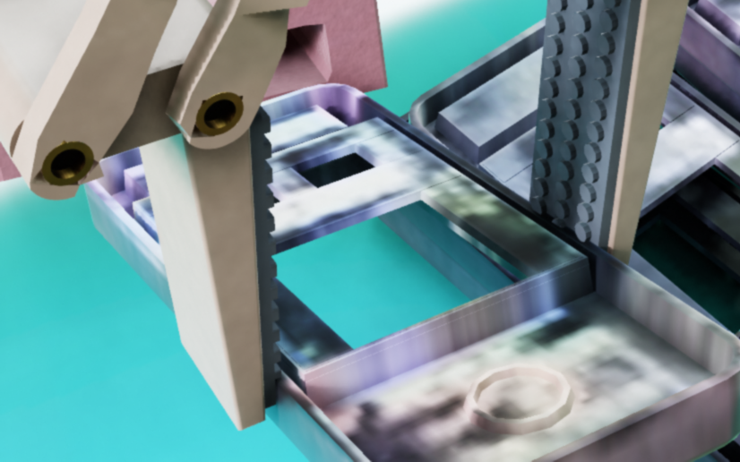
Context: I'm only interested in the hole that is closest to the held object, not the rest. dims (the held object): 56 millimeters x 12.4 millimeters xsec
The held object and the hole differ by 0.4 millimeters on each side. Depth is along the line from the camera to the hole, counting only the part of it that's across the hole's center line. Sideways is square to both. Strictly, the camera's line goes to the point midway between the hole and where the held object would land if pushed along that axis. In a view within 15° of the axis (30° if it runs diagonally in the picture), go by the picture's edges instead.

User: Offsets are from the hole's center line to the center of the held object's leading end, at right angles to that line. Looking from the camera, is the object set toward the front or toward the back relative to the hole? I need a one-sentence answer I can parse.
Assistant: It is set toward the back.
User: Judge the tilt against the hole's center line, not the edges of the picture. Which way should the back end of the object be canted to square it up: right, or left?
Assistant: It should be canted left.
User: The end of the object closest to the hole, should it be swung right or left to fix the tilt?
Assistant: It should be swung right.
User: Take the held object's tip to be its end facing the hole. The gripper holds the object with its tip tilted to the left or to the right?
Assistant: The tip is tilted to the left.
